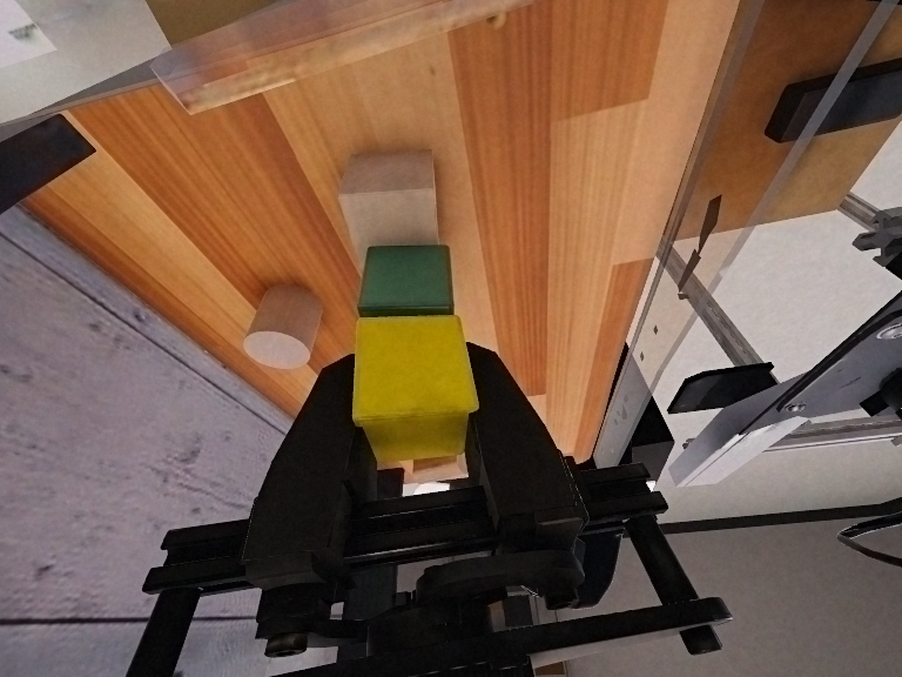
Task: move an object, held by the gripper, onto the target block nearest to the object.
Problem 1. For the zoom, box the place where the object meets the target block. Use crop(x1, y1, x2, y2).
crop(290, 270, 490, 470)
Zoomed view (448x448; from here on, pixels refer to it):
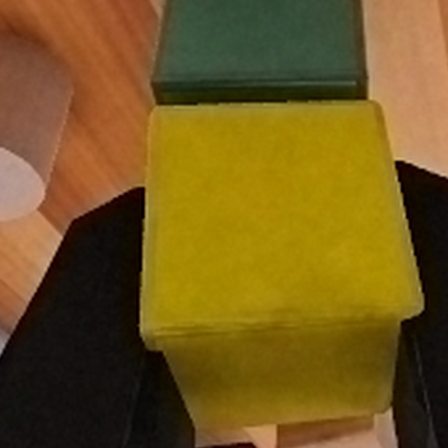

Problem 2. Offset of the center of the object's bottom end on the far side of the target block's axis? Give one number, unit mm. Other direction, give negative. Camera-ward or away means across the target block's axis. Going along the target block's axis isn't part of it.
0

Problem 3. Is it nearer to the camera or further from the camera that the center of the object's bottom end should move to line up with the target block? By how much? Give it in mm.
0 mm

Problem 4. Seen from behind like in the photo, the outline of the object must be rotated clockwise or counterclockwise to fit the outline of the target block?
counterclockwise

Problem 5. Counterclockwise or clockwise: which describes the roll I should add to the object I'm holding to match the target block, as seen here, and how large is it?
Counterclockwise, 5°.

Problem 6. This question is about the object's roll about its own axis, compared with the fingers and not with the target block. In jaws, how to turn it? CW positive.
-5°

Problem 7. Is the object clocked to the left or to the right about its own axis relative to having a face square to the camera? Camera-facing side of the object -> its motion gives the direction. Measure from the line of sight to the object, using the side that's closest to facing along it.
Right
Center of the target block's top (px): [267, 152]
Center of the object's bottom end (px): [267, 168]
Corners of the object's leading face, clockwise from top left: [148, 101], [382, 95], [360, 221], [169, 232]
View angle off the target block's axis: 50 degrees
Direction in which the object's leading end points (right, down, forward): [-0.14, -0.76, 0.63]
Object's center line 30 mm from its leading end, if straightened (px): [259, 378]
